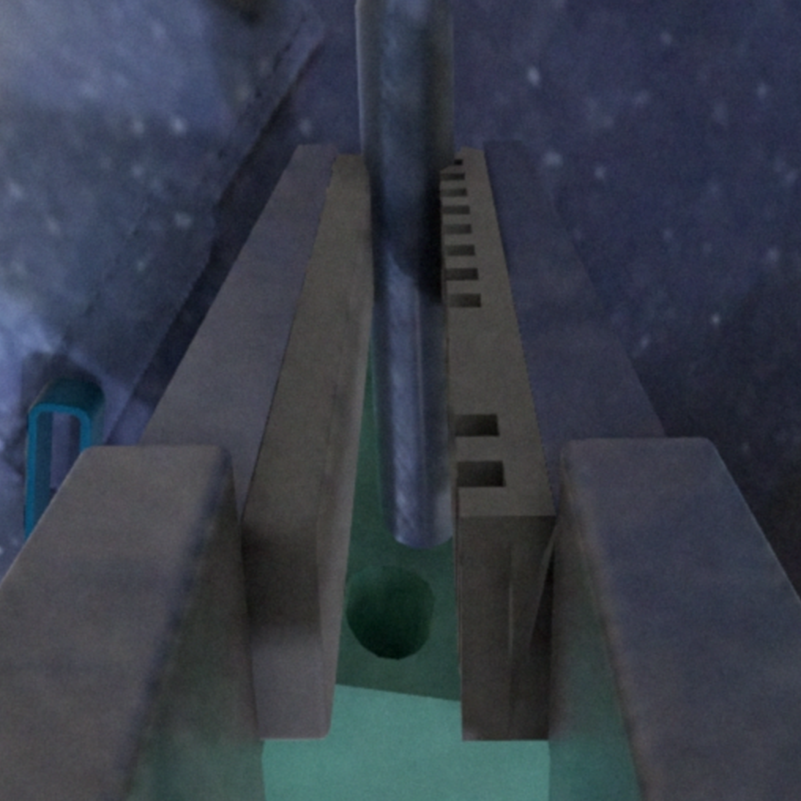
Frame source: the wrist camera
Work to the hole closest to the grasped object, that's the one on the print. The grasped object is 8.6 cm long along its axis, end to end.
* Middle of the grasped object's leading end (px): (422, 513)
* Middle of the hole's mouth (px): (390, 609)
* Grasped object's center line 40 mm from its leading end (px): (409, 114)
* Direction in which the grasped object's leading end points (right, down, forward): [0.03, 0.93, 0.37]
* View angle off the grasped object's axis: 54°
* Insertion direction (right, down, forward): [-0.17, 0.92, 0.36]
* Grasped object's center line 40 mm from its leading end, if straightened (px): (505, 120)
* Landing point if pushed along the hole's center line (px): (408, 577)
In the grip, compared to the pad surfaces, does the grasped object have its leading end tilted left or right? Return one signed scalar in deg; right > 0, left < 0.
0
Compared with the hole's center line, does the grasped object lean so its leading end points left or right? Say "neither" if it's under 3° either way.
Right
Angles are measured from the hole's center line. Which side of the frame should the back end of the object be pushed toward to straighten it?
Right
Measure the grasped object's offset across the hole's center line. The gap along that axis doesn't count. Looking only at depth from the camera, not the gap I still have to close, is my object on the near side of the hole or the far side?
It's on the far side.
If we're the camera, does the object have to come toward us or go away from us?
toward us
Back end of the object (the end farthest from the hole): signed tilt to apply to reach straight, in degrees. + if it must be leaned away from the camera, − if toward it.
2°
